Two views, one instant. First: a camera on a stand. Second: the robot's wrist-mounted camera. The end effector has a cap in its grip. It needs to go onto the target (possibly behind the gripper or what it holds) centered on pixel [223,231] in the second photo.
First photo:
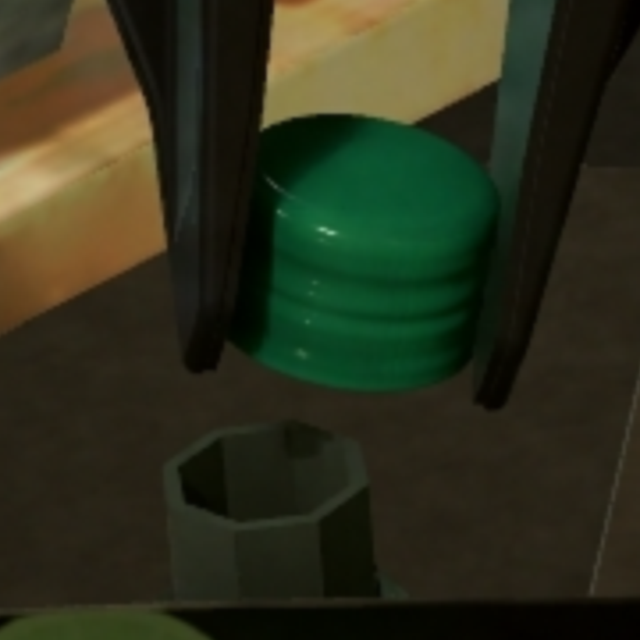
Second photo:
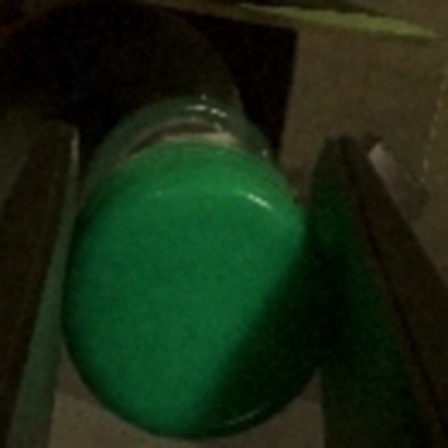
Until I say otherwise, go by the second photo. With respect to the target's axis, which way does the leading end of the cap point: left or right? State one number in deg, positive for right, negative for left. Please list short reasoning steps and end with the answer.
Leading end at (192, 264)
10 mm back along its center line: (195, 291)
If it were straight, that would be at (220, 289)
The difference has a component of 24.0 px left
At about 10.16 px/mm, that's 24.0 / 10.16 = 2.4 mm
Its rear end leans asin(2.4 / 10) = 14° that way, so its leading end points right
Final answer: 14
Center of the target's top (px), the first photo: (265, 474)
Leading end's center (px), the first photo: (341, 324)
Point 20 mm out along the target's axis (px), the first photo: (249, 292)
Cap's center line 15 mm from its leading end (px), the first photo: (368, 184)
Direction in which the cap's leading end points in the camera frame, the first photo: [-0.17, 0.88, 0.45]
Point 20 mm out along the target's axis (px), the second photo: (282, 274)
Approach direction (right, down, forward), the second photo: [-0.27, -0.04, 0.96]
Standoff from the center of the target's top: 15.8 mm
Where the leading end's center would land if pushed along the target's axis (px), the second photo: (154, 230)
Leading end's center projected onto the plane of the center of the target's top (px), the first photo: (352, 468)
